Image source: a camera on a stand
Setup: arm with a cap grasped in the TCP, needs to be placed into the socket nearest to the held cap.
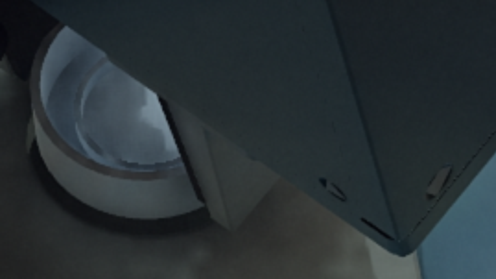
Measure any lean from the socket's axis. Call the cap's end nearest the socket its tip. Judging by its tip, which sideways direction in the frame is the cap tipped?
Right
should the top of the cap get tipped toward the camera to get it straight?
no
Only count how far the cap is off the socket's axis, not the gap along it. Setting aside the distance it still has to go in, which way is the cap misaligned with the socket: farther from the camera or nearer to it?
Farther
